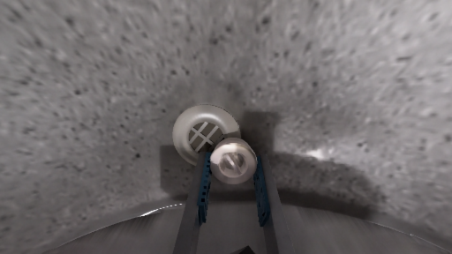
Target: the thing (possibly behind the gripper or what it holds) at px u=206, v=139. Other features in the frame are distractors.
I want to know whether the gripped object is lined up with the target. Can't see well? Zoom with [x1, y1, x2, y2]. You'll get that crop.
[90, 70, 270, 250]
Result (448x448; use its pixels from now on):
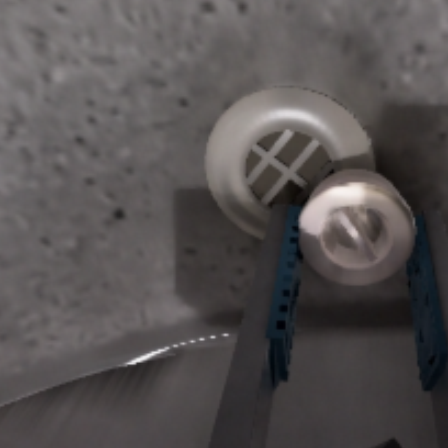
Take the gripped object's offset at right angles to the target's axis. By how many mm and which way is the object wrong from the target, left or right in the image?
24.2 mm right
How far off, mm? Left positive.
-24.2 mm
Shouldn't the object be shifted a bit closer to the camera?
Yes
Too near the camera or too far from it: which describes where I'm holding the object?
Too far from it.
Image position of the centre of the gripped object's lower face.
[355, 211]
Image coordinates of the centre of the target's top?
[288, 174]
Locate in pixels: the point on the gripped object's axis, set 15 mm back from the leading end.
[356, 235]
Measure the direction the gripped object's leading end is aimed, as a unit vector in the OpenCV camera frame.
[0.03, -0.30, 0.95]
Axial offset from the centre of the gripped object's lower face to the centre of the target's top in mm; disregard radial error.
1.4 mm
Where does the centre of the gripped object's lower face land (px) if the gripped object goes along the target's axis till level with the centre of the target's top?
[355, 209]
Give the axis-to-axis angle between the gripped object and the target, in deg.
1°
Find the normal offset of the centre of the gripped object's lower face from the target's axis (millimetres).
25.8 mm
